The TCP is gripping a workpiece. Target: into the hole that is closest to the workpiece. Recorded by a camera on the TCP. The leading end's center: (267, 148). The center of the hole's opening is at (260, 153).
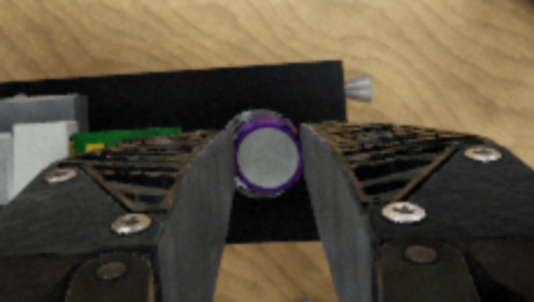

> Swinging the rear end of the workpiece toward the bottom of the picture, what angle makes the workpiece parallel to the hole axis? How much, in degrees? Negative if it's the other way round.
-11

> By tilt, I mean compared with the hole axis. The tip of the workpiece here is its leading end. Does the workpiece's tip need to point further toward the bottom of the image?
Yes
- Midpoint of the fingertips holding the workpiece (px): (267, 148)
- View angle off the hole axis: 3°

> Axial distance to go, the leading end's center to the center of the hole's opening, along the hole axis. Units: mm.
Hard to tell when looking along the axis: probably 0 to 13 mm. A side view would help.
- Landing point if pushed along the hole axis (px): (267, 147)
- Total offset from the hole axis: 3 mm
